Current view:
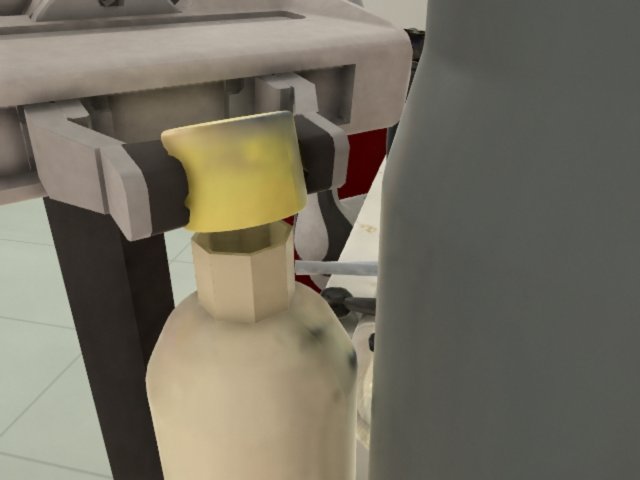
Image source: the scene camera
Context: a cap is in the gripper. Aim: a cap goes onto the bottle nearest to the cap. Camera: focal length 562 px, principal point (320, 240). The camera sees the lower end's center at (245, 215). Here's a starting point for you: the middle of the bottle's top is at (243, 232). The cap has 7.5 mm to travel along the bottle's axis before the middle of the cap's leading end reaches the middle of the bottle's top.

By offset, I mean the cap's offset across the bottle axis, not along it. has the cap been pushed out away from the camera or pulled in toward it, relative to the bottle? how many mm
pulled in toward the camera, 5.5 mm
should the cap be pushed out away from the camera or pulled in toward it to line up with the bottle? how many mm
pushed out away from the camera, 5.5 mm
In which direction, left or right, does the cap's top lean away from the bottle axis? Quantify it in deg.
Left, 7°
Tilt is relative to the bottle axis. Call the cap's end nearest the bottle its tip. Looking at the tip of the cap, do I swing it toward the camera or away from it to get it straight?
Away
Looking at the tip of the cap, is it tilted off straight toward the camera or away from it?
Toward
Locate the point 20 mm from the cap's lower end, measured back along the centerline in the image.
(231, 139)
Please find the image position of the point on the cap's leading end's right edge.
(308, 204)
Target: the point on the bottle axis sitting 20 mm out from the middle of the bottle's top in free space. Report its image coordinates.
(237, 164)
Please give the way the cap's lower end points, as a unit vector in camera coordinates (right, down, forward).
[0.15, 0.96, 0.25]
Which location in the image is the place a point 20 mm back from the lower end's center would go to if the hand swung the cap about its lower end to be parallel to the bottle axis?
(240, 142)
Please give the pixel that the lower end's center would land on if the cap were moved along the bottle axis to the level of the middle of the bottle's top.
(247, 241)
